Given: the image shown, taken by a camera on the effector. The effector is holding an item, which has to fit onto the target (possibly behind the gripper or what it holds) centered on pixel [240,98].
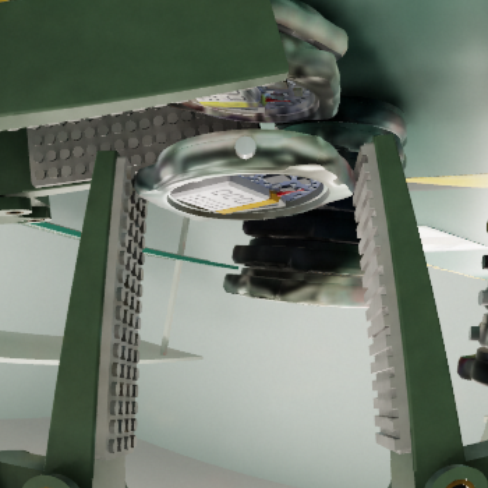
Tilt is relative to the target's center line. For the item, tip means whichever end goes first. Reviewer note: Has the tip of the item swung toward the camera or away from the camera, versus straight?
The tip has swung 9° away from the camera.

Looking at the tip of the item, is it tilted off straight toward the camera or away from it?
Away

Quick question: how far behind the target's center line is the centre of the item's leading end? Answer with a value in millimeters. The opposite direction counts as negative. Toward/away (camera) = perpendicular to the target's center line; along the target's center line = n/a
4

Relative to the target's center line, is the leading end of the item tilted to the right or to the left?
left

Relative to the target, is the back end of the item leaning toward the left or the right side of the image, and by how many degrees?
Toward the right side, 9 degrees

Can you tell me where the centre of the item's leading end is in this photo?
[247, 162]

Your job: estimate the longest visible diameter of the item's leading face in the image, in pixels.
181 px

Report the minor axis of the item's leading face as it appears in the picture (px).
62 px

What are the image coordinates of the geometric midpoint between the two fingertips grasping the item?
[246, 166]

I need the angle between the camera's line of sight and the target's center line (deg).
71°

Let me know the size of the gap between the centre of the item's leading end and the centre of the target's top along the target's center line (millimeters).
14 mm

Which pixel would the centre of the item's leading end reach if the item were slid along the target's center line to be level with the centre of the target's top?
[254, 106]

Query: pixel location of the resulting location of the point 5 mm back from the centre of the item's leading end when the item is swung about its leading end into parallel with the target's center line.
[244, 182]
